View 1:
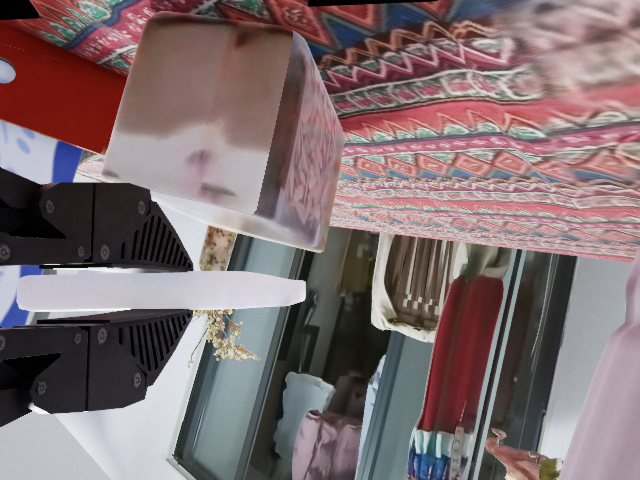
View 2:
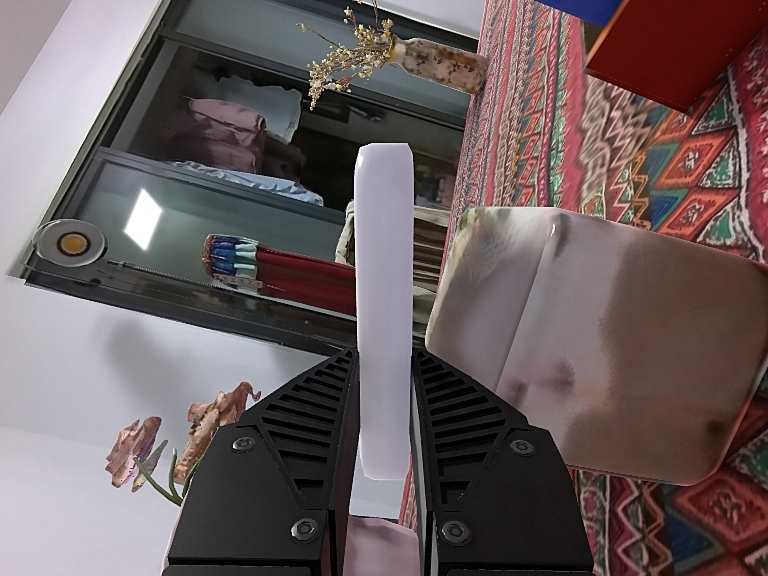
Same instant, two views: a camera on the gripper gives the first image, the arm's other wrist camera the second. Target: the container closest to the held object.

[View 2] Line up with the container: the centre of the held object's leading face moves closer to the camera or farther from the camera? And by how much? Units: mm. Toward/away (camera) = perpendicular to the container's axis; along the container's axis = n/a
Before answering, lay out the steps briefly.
View 2: leading end at [403, 259], container at [467, 298]
View 1: leading end at [185, 276], container at [231, 222]
Let g be the gap along the axis, d the offset away from view 2's camera, and s the offset downward in view 2
s ≈ -11.4 mm
In view 2 it looks 34.8 mm out along the axis: 0.96 g + 0.29 d + 0.01 s = 34.8
In view 1 it looks -18.8 mm across the axis (right is positive): 0.53 d + 0.85 s = -18.8
Solving: g = 41.6 mm, d = -17.2 mm
Final answer: Farther, 17.2 mm
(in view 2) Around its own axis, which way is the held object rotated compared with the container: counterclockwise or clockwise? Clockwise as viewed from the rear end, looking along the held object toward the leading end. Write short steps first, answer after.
Across its leading end, its midline runs from [403, 352] to [404, 154]
Matched to the container, that would run from [403, 354] to [403, 154]
So it's rolled about 4° clockwise
Final answer: Clockwise
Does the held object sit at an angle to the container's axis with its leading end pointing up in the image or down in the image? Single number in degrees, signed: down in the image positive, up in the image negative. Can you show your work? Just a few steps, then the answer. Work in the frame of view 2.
Leading end at [403, 259]
20 mm back along its center line: [363, 259]
If it were straight, that would be at [364, 248]
The difference has a component of 10.7 px down in the image
At about 2.05 px/mm, that's 10.7 / 2.05 = 5.2 mm
Its rear end leans asin(5.2 / 20) = 15° that way, so its leading end points up in the image
Final answer: -15
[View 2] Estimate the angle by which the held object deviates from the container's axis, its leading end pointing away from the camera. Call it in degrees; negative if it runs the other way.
-5
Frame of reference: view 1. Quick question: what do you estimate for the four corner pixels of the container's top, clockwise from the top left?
[90, 174], [263, 214], [325, 254], [213, 227]
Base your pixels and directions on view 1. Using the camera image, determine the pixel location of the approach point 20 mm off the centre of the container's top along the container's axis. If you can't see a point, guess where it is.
[223, 251]
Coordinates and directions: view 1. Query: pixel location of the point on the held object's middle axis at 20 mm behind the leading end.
[184, 307]
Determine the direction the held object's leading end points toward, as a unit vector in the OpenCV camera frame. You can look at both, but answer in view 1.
[-0.02, -0.99, 0.11]
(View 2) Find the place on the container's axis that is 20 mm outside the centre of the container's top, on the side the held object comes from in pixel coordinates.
[432, 289]
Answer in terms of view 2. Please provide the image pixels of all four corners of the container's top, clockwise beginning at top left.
[462, 206], [564, 207], [477, 464], [422, 341]
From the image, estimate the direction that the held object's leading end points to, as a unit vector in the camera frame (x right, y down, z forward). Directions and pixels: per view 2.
[1.00, -0.01, 0.00]
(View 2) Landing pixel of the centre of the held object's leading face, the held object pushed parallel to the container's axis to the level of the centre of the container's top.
[483, 280]
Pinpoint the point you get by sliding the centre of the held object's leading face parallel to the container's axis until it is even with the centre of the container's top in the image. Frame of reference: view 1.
[203, 213]
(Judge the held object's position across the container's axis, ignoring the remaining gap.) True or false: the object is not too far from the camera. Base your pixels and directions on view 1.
True
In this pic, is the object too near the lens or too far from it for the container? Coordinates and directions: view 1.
Too near
